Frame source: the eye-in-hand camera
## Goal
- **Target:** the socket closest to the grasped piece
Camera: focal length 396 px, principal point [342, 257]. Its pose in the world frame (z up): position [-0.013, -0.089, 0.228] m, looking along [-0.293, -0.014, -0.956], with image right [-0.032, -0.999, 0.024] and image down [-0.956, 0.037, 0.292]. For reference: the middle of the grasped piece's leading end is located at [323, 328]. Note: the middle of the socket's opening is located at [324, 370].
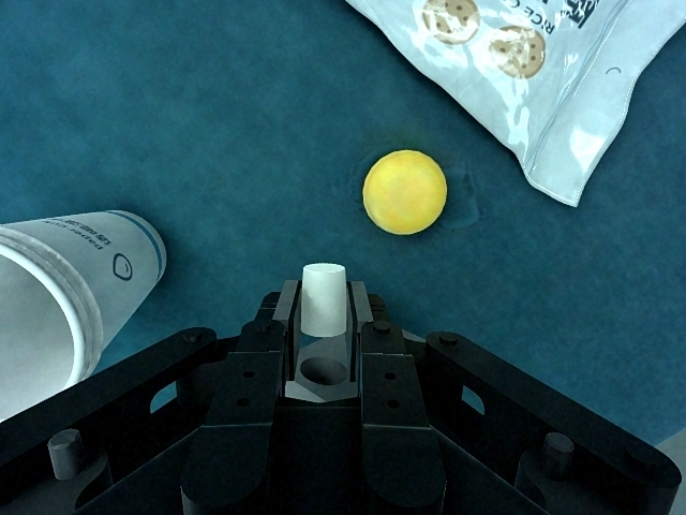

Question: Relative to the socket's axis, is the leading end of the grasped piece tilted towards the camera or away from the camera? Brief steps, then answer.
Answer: If it were straight, the grasped piece would be seen about 63° from end-on
It's seen about 69° from end-on
Its rear end leans 69 - 63 = 6° away from the camera, so its leading end points towards the camera
So: Towards
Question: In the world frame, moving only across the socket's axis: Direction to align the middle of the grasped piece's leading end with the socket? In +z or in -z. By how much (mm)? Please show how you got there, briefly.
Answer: Move right ≈ 3.3 mm, along [-0.20, -0.98, 0.07]
Move away from the camera ≈ 18.3 mm, along [-0.01, -0.07, -1.00]
z: 3.3 × 0.07 + 18.3 × -1.0 = -18.1 mm
So: -z, 18.1 mm
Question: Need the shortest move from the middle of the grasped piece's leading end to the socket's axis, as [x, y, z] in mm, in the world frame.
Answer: [-0.9, -4.5, -18.0]
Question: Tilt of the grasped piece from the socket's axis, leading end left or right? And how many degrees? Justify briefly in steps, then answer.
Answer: Leading end at [323, 328]
20 mm back along its center line: [324, 278]
If it were straight, that would be at [331, 280]
The difference has a component of 8.0 px left
At about 2.63 px/mm, that's 8.0 / 2.63 = 3.0 mm
Its rear end leans asin(3.0 / 20) = 9° that way, so its leading end points right
So: Right, 9°
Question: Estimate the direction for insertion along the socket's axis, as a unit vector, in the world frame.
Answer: [-0.98, 0.20, 0.00]
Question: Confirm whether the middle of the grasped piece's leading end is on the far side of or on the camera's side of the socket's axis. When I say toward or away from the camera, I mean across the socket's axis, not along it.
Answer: Camera's side
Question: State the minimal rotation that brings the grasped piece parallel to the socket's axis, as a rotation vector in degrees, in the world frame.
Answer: [-1, -6, -8]
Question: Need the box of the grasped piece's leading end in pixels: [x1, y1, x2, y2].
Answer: [299, 319, 347, 337]
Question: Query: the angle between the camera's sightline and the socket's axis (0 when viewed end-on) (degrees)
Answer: 57°
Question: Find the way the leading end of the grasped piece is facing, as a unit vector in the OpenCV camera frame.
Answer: [-0.02, 0.98, 0.19]
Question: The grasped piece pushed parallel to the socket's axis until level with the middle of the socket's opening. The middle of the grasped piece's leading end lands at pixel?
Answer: [312, 393]
